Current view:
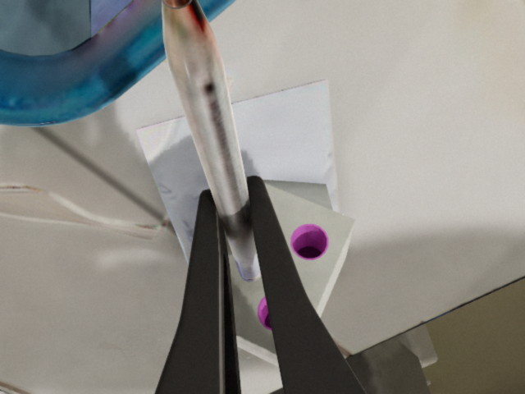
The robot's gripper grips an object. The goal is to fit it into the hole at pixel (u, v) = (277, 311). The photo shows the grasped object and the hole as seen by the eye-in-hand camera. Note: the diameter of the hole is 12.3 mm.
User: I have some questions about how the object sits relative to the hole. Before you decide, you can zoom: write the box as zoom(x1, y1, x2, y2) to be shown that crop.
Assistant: zoom(230, 190, 380, 340)
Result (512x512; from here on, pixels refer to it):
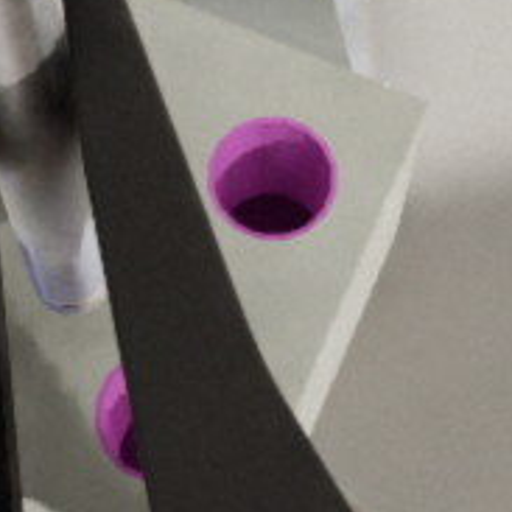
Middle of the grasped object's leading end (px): [72, 276]
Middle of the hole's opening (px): [163, 414]
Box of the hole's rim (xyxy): [101, 353, 225, 477]
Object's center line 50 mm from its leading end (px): [19, 80]
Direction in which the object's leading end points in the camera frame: [0.06, 0.41, 0.91]
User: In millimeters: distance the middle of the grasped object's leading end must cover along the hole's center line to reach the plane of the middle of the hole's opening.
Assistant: Can't tell exactly when looking along the axis: probably 0 to 16 mm. A side view would help.
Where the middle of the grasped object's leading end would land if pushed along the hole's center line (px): [82, 303]
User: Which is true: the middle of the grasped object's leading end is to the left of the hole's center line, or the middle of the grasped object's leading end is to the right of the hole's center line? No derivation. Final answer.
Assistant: Left
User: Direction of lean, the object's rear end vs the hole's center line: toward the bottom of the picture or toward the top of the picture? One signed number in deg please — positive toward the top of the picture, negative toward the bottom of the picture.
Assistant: 1
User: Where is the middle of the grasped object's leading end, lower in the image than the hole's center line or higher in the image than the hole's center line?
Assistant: Higher
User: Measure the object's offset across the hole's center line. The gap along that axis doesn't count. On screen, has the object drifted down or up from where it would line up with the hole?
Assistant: Up
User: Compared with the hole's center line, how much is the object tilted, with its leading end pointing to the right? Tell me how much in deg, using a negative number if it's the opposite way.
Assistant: -1
